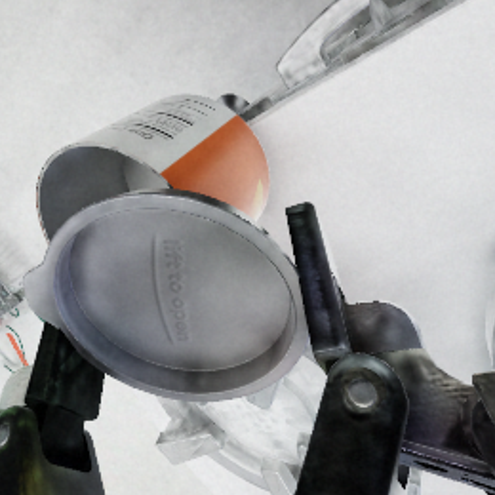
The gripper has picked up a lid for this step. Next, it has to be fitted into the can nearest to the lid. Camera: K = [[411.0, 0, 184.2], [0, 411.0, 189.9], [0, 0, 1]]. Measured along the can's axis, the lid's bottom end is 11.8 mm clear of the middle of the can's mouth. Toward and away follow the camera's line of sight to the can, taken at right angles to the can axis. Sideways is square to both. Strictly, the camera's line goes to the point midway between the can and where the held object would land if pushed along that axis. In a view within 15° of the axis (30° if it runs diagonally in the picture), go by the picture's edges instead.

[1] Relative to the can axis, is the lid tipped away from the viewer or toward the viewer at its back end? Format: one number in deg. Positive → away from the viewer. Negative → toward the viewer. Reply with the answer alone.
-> -10
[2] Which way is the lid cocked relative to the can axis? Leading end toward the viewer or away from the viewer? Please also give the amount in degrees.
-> Away, 10 degrees
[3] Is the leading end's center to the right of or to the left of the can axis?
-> Right
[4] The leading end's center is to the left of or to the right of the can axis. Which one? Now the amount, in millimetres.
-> Right, 22 mm
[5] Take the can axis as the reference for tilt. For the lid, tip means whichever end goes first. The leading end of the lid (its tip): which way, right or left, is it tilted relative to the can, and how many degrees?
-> Left, 13°
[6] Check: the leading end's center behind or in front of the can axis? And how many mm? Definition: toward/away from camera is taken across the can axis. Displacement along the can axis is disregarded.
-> In front, 17 mm
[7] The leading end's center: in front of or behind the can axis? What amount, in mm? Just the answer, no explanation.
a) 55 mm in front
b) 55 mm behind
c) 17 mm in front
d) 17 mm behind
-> c
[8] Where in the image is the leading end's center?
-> (176, 290)
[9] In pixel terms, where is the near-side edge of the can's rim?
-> (163, 179)
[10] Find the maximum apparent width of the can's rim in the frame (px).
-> 202 px
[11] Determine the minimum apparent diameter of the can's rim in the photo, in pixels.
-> 131 px
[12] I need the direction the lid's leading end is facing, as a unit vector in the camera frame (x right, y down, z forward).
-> [0.19, -0.48, 0.86]
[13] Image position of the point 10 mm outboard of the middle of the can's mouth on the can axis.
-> (94, 258)
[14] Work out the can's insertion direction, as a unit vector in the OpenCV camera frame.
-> [0.46, -0.43, 0.77]
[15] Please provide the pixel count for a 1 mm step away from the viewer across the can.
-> 2.1
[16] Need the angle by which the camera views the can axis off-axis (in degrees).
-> 51 degrees
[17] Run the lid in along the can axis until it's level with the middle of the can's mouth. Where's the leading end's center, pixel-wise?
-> (196, 264)
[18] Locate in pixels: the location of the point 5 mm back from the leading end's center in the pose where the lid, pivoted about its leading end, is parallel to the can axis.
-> (166, 303)
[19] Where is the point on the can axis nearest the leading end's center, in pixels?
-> (91, 261)
